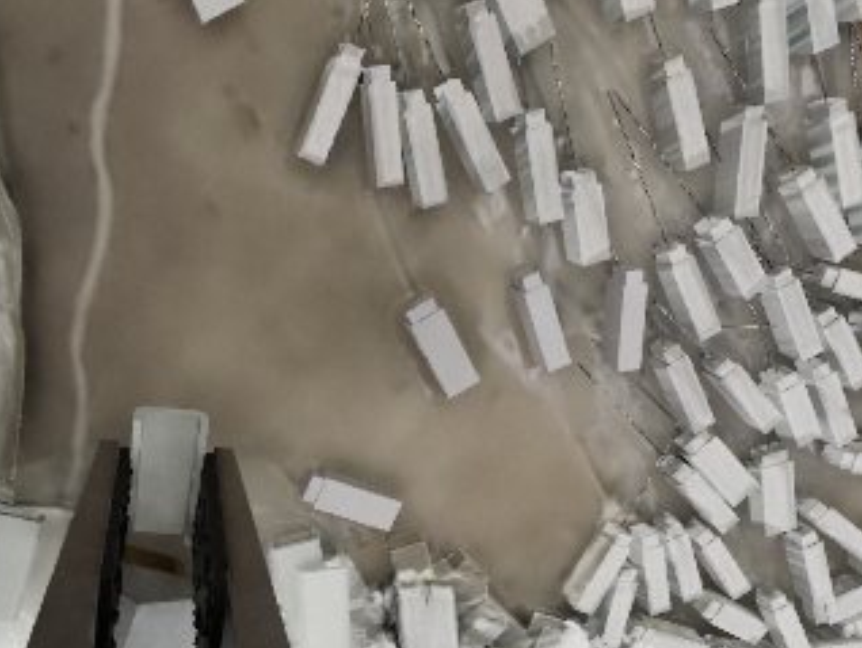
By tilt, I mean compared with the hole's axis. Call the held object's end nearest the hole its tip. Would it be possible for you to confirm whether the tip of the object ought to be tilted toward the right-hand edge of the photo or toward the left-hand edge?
It ought to be tilted toward the left-hand edge.
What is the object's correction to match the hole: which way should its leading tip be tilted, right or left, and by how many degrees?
Left, 10 degrees
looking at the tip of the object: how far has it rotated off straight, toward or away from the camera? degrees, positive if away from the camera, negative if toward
+17°
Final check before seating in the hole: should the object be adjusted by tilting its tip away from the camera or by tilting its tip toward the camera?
It should be adjusted by tilting its tip 17° toward the camera.
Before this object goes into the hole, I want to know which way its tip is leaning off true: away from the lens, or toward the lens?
Away from the lens
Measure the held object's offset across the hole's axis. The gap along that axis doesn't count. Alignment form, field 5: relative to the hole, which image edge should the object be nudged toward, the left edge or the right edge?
Left edge
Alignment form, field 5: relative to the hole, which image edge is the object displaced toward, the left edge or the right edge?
Right edge
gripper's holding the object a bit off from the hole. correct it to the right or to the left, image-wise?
to the left
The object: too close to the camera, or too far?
Too far
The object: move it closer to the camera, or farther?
Closer
